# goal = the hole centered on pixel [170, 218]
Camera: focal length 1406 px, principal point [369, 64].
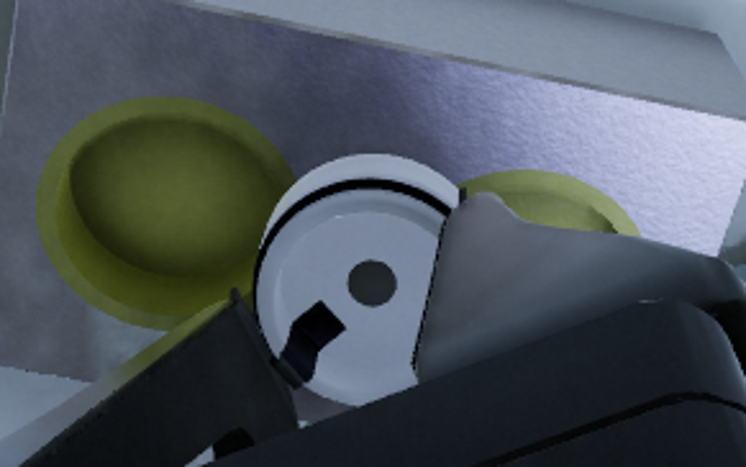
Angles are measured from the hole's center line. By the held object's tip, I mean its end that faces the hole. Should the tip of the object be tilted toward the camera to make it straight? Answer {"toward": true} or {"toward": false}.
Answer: {"toward": true}
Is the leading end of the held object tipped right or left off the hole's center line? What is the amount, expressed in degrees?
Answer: 4 deg right
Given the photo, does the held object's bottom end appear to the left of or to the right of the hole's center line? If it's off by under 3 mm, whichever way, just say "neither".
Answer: Right
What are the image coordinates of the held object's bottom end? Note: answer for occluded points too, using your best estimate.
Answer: [374, 261]
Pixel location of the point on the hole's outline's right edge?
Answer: [284, 233]
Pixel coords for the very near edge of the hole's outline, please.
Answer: [180, 115]
